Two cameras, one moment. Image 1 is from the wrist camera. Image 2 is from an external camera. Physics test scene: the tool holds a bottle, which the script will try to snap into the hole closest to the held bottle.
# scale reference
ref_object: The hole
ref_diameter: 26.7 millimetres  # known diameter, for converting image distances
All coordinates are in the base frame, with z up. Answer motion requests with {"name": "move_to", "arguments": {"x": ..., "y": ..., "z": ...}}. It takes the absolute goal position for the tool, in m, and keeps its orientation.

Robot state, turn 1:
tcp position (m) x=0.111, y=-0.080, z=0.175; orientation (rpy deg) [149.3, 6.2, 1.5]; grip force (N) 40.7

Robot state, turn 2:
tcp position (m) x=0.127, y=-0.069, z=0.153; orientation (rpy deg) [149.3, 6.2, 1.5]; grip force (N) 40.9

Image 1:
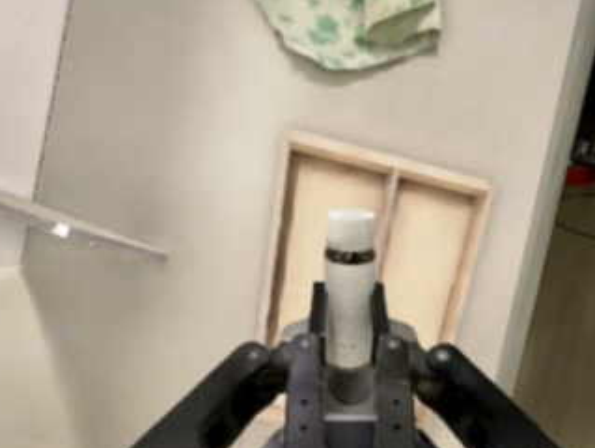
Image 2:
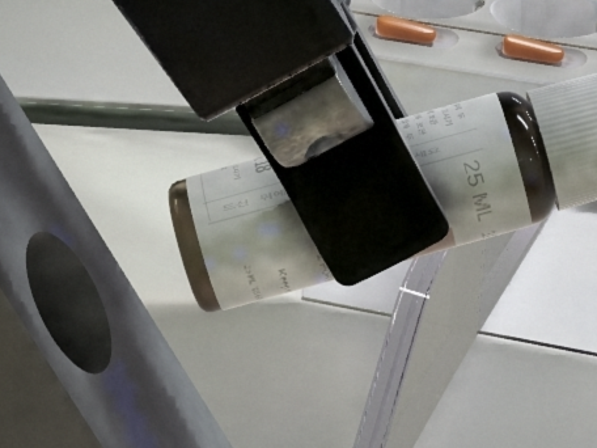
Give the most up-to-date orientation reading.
[149.3, 6.2, 1.5]

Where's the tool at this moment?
x=0.127, y=-0.069, z=0.153
